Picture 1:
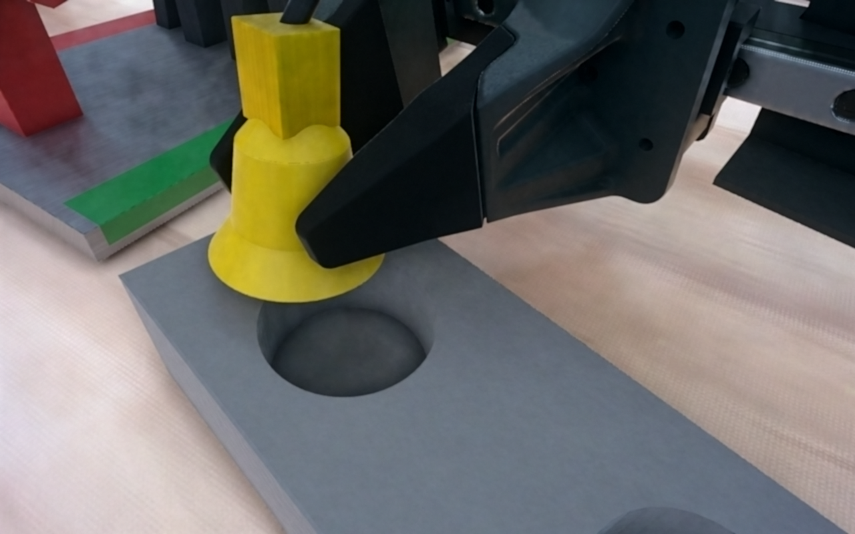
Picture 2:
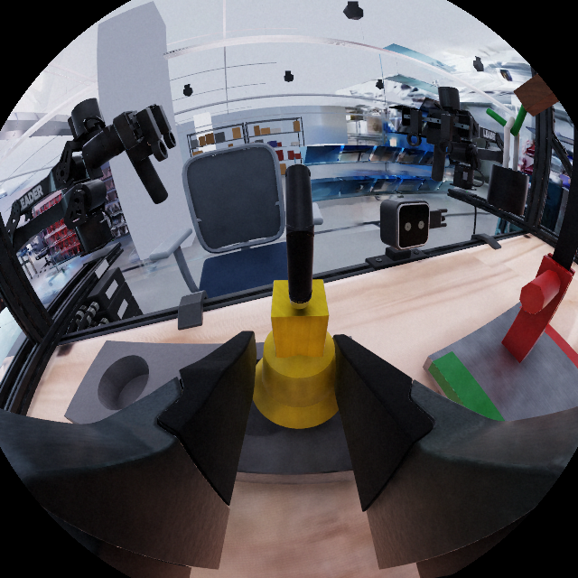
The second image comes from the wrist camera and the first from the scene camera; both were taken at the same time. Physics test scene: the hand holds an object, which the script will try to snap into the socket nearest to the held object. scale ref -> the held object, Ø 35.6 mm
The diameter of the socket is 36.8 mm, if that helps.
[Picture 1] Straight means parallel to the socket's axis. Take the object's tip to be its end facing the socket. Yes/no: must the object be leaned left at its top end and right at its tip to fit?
yes
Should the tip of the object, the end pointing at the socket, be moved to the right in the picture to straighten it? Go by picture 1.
Yes
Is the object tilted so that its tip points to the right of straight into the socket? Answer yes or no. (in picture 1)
no
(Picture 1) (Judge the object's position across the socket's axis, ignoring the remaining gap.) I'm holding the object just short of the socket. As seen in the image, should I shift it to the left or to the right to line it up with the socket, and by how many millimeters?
To the right, 8.8 mm
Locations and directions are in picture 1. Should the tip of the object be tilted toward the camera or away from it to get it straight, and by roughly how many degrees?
Away from the camera, 6.7°
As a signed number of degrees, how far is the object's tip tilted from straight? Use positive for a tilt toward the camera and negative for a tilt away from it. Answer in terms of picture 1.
+6.7°
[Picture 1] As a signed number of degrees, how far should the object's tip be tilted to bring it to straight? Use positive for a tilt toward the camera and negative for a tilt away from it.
-6.7°
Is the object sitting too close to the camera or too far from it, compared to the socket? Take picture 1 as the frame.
Too far
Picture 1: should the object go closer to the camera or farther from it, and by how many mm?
closer to the camera, 13.6 mm
